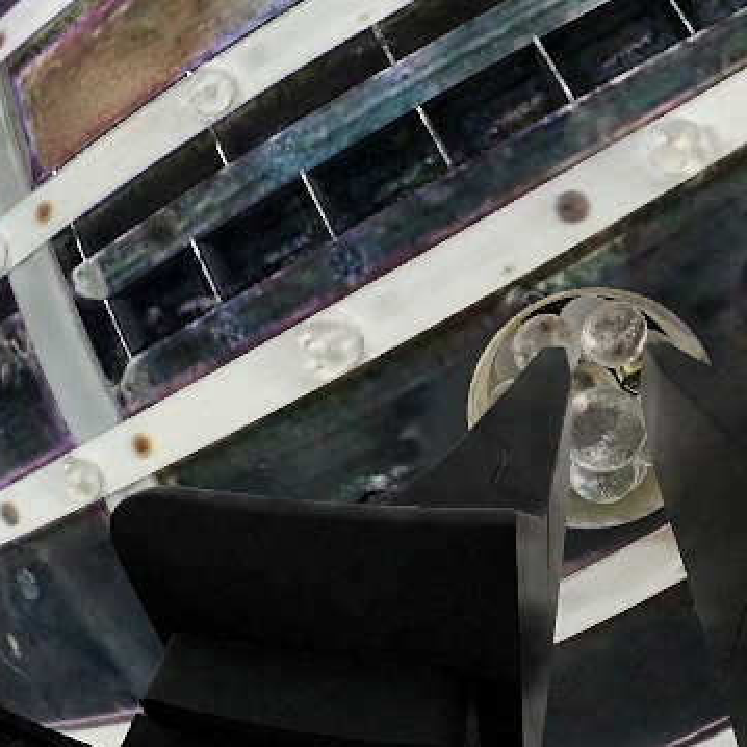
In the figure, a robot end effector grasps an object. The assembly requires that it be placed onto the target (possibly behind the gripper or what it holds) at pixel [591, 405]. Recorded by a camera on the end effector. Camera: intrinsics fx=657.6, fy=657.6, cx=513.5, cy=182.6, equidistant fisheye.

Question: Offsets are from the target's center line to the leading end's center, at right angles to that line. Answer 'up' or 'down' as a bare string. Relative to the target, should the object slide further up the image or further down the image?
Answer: down
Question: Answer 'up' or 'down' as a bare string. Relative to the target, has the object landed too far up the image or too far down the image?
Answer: up
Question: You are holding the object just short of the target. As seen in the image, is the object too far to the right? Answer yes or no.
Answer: No
